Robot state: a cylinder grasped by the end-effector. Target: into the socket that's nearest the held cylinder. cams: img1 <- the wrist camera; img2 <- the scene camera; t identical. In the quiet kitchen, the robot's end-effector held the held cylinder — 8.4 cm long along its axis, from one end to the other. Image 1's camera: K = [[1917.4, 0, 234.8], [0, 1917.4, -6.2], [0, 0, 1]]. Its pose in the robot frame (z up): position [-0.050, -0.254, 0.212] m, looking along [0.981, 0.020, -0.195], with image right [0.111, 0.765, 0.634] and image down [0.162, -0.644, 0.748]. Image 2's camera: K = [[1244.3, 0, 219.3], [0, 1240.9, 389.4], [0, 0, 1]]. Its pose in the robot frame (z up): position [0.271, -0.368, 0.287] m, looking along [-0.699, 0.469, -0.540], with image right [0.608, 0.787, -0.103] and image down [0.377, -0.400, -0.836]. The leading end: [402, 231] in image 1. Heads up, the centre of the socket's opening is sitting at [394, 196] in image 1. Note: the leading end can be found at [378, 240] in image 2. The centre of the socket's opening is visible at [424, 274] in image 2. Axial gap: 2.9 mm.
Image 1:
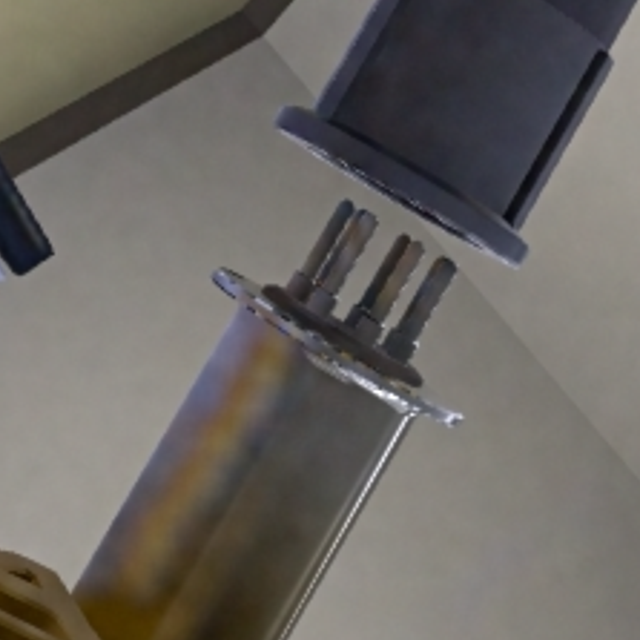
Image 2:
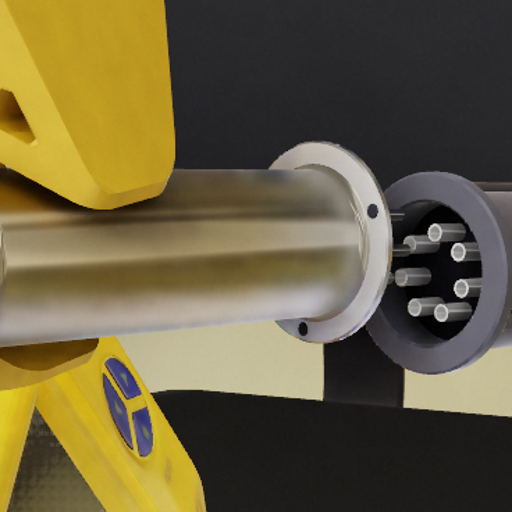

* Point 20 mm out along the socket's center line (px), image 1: [297, 361]
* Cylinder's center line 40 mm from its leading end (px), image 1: [200, 579]
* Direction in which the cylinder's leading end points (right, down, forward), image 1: [0.51, -0.86, 0.07]
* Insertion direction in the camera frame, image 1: [0.51, -0.85, 0.08]
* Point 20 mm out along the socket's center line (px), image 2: [326, 280]
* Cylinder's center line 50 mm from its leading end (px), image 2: [103, 253]
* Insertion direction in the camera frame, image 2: [0.78, -0.10, 0.62]
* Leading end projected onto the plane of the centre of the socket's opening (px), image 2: [392, 239]
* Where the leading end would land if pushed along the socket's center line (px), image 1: [417, 207]
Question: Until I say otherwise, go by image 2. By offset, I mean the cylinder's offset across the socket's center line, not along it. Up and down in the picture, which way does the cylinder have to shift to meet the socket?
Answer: Down
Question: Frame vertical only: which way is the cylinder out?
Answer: Toward the top
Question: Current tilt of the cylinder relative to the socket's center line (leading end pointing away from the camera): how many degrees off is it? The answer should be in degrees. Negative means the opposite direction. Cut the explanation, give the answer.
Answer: +1
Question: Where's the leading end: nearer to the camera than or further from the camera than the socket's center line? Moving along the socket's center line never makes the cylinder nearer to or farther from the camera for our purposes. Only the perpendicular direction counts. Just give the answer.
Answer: Further
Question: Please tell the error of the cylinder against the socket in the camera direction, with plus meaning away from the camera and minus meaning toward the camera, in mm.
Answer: +6.2 mm
